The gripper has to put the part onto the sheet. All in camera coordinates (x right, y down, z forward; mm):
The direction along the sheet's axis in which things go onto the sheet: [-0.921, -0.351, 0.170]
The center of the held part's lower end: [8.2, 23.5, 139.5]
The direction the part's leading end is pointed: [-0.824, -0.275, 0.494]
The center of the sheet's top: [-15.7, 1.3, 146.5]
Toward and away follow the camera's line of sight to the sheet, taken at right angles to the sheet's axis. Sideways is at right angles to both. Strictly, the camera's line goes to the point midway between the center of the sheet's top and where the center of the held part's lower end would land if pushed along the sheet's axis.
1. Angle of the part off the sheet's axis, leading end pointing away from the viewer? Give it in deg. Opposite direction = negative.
20

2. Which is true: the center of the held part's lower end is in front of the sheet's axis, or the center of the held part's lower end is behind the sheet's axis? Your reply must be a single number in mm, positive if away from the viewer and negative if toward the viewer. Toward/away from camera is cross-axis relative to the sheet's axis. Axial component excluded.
-0.6

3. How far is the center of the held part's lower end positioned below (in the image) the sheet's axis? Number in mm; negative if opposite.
12.4
